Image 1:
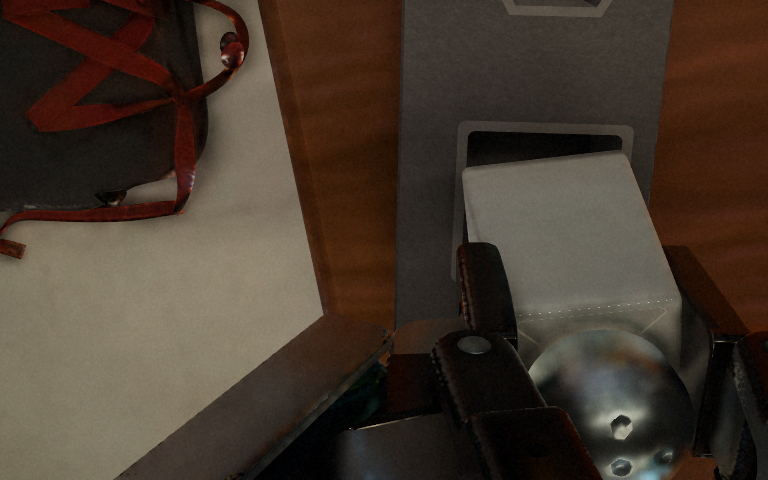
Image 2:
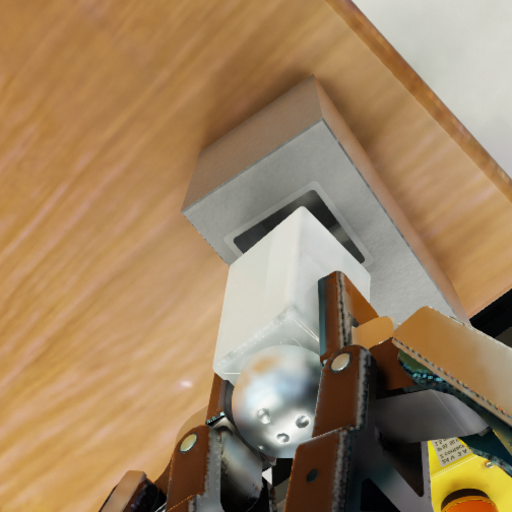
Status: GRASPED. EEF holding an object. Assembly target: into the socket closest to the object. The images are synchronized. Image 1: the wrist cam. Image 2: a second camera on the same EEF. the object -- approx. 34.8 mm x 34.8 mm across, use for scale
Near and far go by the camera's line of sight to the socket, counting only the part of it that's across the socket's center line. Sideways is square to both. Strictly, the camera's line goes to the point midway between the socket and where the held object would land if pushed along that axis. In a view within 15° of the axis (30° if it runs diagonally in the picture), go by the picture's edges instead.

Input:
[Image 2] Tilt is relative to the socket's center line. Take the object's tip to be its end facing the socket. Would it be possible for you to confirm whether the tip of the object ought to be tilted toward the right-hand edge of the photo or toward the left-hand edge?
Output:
It ought to be tilted toward the left-hand edge.
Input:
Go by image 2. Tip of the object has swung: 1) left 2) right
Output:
2
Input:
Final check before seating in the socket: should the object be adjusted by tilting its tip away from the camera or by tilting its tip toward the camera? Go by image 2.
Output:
It should be adjusted by tilting its tip 5° toward the camera.
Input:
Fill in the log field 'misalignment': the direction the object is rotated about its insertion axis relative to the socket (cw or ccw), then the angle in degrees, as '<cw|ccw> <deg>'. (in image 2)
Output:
ccw 9
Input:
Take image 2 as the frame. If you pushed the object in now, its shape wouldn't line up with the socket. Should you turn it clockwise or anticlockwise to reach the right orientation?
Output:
Turn it clockwise.
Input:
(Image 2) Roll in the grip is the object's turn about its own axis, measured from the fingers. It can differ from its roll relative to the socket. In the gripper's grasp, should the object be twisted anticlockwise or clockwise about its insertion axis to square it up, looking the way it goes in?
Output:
Clockwise
